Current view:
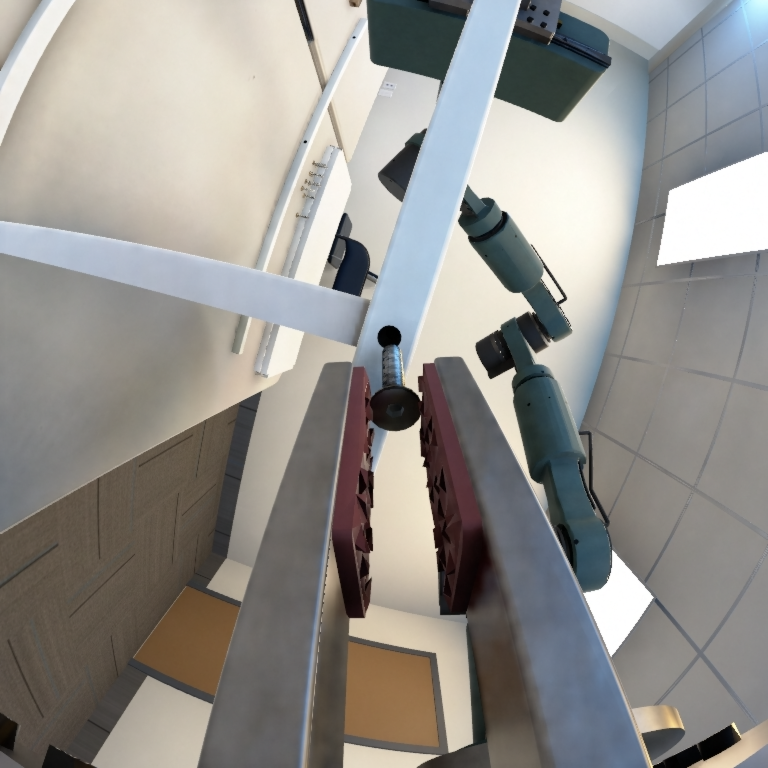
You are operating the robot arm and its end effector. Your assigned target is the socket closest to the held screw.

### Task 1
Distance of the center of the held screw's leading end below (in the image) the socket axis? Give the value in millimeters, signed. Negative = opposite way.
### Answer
3.3
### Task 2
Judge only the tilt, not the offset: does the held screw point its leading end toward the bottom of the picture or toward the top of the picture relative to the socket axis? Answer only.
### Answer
Up
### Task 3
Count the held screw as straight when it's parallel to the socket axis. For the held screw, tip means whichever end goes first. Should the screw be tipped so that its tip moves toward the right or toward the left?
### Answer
Its tip should move toward the right.
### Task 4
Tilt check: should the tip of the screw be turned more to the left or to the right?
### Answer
right
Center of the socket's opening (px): (389, 337)
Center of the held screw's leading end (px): (391, 352)
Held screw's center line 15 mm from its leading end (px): (393, 382)
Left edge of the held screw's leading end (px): (382, 352)
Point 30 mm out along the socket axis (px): (387, 346)
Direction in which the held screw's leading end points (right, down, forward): [-0.01, -0.50, 0.87]
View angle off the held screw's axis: 25°
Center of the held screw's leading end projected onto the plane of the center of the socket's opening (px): (392, 349)
